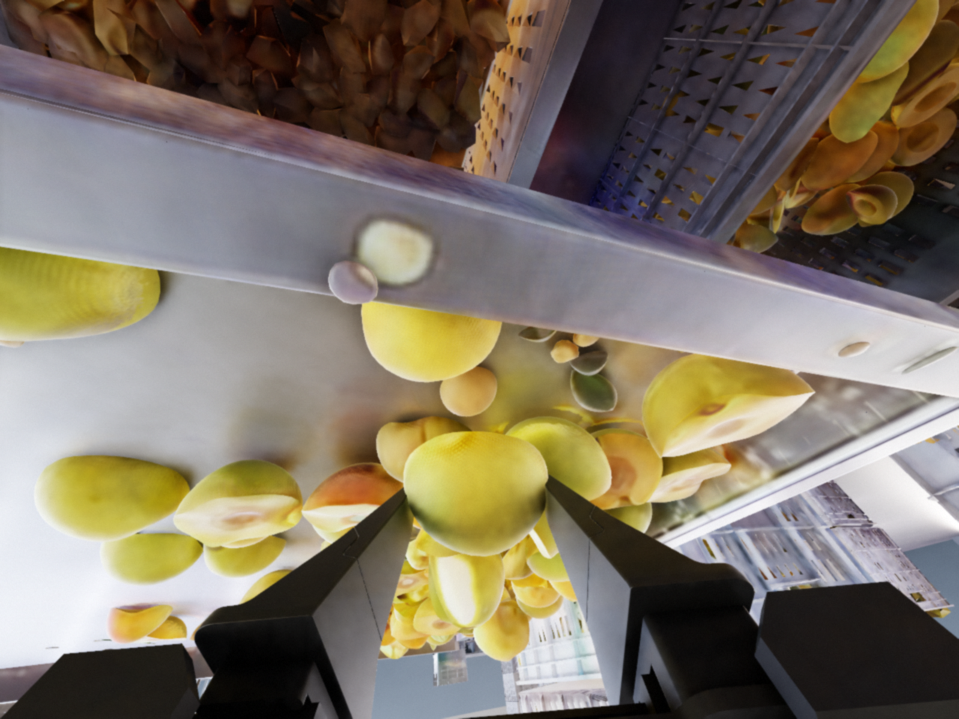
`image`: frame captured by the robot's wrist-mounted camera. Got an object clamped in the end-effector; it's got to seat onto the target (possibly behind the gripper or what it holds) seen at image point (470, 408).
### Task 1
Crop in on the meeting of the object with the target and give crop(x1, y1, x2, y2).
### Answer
crop(330, 340, 580, 590)
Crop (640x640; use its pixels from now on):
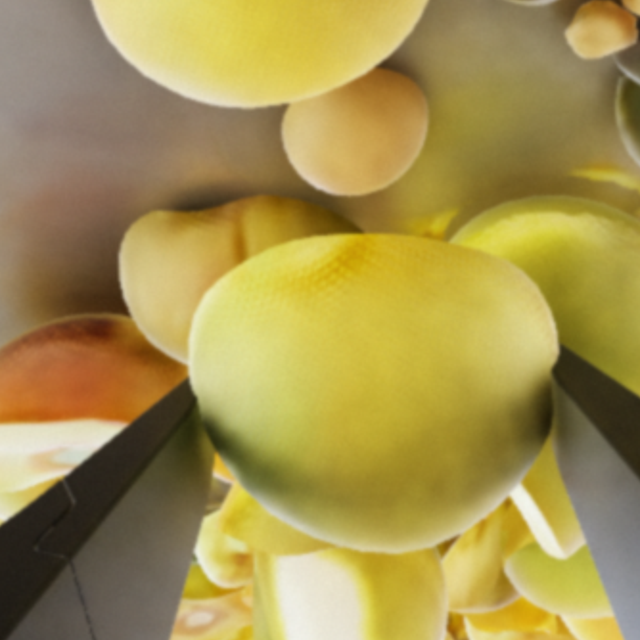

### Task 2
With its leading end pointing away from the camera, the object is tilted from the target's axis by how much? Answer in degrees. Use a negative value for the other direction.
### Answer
16

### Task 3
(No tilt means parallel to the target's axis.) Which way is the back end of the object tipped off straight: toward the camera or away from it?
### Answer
The back end is tipped toward the camera.

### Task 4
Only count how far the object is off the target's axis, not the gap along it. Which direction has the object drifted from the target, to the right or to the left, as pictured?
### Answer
It has drifted to the left.

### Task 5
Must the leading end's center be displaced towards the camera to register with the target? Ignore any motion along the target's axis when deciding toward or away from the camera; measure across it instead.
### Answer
Yes

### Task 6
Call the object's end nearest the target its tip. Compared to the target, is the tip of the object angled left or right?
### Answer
Right.

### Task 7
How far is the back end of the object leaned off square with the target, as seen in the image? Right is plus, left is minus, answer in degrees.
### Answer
-3°
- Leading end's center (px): (371, 350)
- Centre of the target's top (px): (361, 176)
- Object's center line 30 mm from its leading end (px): (379, 515)
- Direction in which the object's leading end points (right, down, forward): [-0.05, -0.50, 0.86]
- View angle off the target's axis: 55°
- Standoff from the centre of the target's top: 33 mm
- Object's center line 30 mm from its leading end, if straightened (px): (393, 538)
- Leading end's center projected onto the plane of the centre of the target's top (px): (354, 196)
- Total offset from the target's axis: 7 mm
